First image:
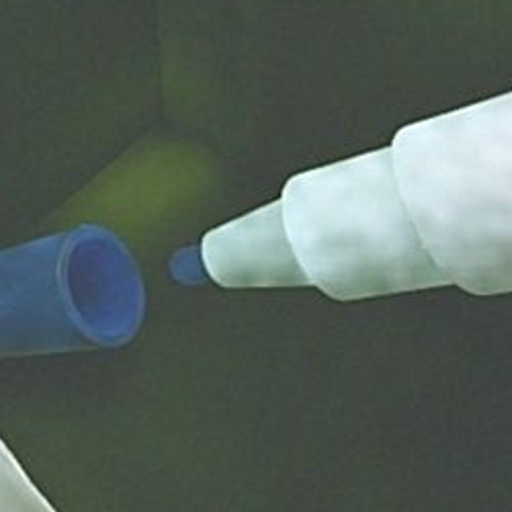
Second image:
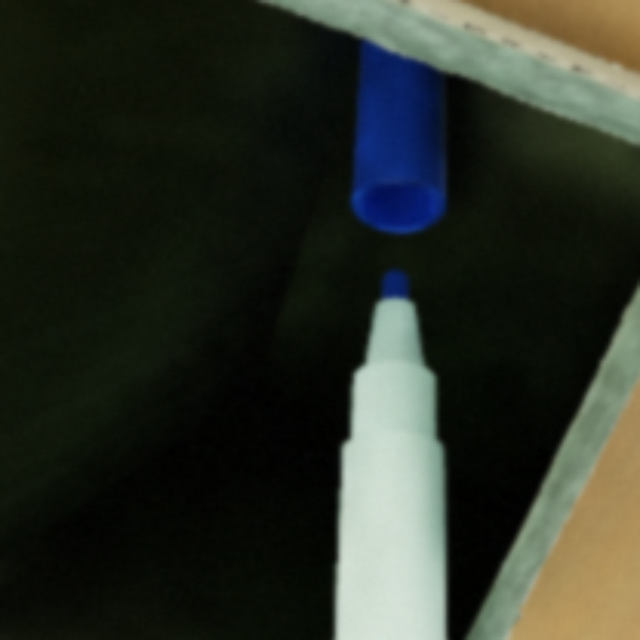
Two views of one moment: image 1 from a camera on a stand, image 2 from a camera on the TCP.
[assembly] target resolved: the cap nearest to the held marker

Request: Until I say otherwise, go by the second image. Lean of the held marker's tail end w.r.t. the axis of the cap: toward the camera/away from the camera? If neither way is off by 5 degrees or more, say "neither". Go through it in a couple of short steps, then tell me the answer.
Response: If it were straight, the held marker would be seen about 60° from end-on
It's seen about 58° from end-on
Its tail end leans 60 - 58 = 2° toward the camera, so its leading end points away from the camera
Answer: neither
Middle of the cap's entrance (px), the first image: [103, 284]
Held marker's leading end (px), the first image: [178, 268]
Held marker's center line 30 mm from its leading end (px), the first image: [455, 205]
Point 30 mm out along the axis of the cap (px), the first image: [323, 241]
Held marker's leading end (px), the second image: [395, 274]
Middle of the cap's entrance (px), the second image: [399, 207]
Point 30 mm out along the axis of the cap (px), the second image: [395, 377]
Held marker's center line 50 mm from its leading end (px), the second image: [390, 595]
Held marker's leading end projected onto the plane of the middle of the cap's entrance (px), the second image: [397, 206]
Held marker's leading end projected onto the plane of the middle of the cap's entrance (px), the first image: [101, 283]

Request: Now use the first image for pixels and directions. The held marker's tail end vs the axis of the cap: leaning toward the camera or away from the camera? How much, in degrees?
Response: 0 degrees
